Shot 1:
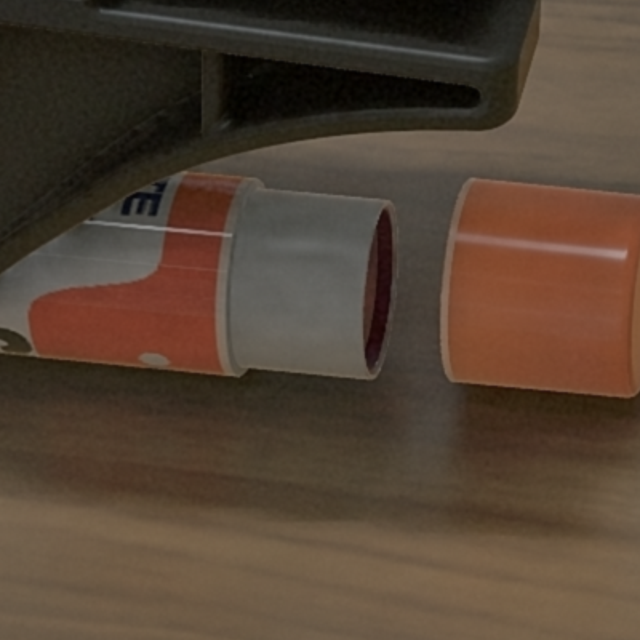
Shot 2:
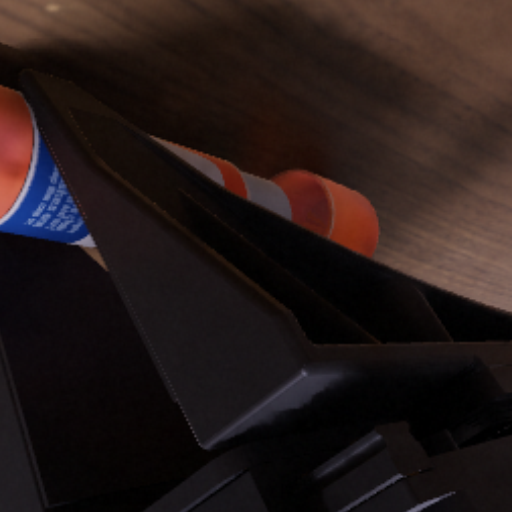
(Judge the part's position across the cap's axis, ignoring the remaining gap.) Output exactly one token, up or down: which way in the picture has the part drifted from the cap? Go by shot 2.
down
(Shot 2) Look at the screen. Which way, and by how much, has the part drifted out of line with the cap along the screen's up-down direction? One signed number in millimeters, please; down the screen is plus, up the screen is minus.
+4.1 mm
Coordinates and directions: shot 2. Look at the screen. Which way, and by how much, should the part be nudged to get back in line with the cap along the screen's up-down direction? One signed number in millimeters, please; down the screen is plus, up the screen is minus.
-4.1 mm
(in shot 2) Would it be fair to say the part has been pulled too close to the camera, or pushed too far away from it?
pushed
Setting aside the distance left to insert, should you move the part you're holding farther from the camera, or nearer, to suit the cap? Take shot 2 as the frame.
Nearer
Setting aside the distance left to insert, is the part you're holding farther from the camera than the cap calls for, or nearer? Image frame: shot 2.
Farther
